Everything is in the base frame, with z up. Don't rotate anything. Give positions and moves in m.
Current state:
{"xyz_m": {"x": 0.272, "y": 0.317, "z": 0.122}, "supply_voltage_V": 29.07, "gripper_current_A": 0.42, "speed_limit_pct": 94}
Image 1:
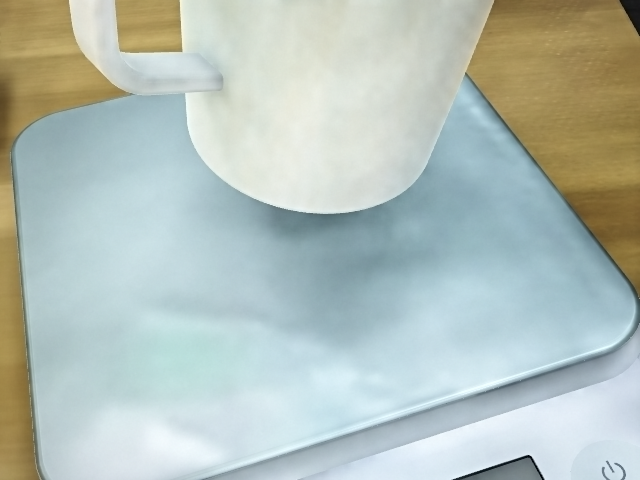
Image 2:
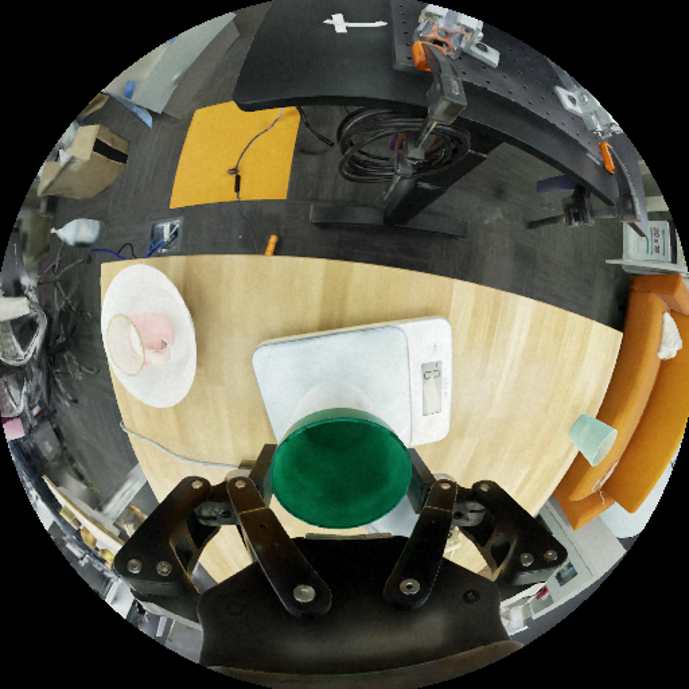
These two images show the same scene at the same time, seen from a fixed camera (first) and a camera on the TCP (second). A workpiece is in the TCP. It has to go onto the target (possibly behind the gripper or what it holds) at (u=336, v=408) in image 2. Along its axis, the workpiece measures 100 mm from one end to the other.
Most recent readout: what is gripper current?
0.42 A

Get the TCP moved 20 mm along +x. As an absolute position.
{"x": 0.292, "y": 0.317, "z": 0.122}
